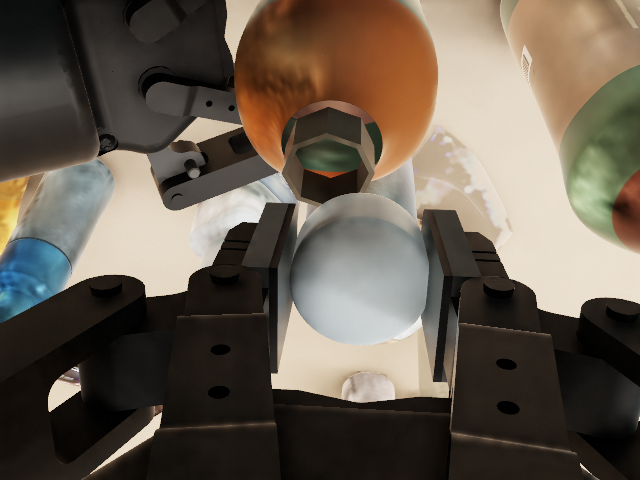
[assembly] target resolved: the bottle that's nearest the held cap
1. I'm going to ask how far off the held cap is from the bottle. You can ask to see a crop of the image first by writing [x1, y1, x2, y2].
[170, 30, 470, 330]
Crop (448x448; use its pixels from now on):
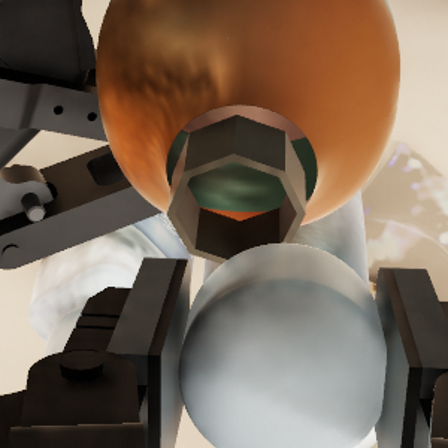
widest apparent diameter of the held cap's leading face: 193 px
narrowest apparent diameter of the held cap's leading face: 177 px
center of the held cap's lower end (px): (283, 332)
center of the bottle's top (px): (235, 214)
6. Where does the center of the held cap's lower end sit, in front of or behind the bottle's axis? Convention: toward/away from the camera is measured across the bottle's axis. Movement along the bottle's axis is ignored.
behind
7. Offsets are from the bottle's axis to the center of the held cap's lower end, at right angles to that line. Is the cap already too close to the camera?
No
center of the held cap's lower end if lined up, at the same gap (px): (228, 325)
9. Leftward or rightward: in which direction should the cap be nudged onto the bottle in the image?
Leftward
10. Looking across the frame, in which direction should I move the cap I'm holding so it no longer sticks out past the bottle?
To the left.
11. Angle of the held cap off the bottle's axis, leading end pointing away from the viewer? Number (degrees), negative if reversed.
17.4
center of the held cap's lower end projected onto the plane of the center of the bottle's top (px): (284, 220)
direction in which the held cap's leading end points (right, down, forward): [0.05, -0.38, 0.92]
